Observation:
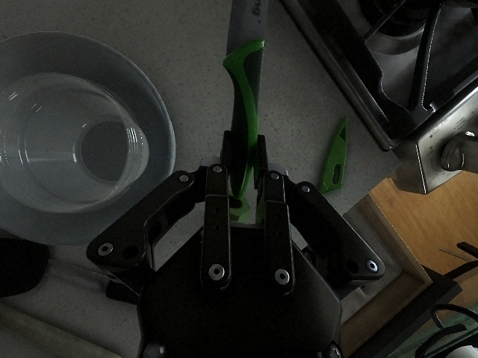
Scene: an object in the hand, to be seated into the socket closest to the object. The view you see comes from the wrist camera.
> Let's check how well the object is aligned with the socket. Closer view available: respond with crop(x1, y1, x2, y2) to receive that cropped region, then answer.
crop(190, 140, 290, 240)
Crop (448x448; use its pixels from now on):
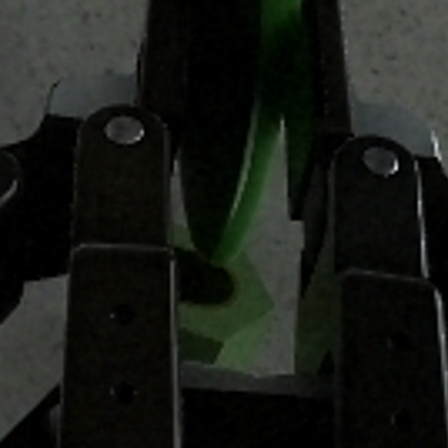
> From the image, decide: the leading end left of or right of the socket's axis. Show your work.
Leading end at (217, 260), socket at (189, 275)
Gap along the axis ≈ 5.3 mm
Pushed straight in, it lands at (209, 280)
Its miss has a component of 20.0 px right
Scale that way ≈ 4.87 px/mm
Offset = 20.0 / 4.87 = 4.1 mm
=> right
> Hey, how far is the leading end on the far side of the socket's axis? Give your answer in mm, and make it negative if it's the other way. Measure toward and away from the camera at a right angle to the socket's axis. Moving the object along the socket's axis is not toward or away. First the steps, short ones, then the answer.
Leading end at (217, 260), socket at (189, 275)
Gap along the axis ≈ 5.3 mm
Pushed straight in, it lands at (209, 280)
Its miss has a component of 3.0 px away from the camera
Scale that way ≈ 2.9 px/mm
Offset = 3.0 / 2.9 = 1.0 mm
=> 1.0
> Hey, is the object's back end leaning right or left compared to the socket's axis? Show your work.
Leading end at (217, 260)
50 mm back along its center line: (233, 41)
If it were straight, that would be at (306, 44)
The difference has a component of 68.0 px left
At about 5.78 px/mm, that's 68.0 / 5.78 = 11.8 mm
Its back end leans asin(11.8 / 50) = 14° that way, so its leading end points right
=> left
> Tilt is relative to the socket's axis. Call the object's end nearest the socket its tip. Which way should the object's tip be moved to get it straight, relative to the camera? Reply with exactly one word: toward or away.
toward
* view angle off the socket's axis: 54°
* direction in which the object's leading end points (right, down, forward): [-0.06, 0.80, 0.59]
